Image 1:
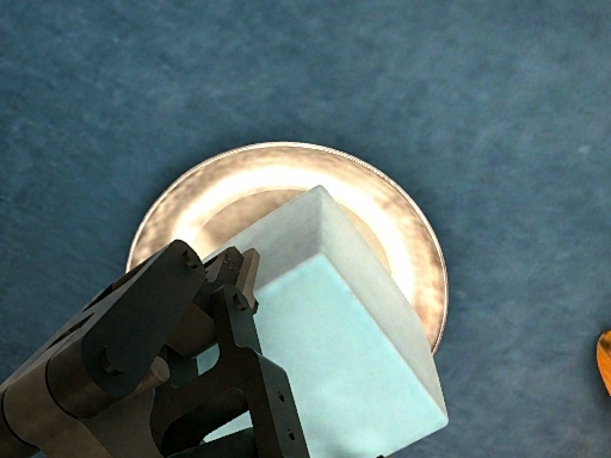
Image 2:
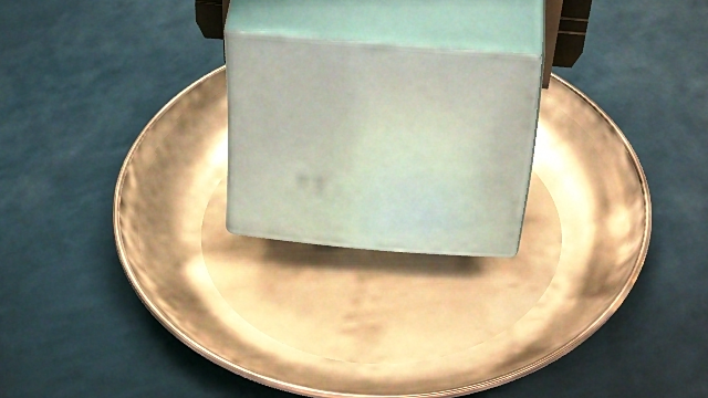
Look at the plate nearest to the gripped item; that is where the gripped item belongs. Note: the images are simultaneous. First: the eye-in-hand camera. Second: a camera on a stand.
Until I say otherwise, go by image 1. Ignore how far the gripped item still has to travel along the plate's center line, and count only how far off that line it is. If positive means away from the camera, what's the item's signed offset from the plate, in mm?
-7.4 mm

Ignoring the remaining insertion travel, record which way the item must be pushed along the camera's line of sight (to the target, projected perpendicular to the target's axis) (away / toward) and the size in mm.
Away, 7.4 mm

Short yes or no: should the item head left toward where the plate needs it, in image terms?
Yes

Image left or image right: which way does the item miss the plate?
Image right

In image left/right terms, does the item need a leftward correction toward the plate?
Yes

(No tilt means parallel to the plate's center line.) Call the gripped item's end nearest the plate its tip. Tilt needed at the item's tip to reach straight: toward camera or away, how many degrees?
Away, 3°
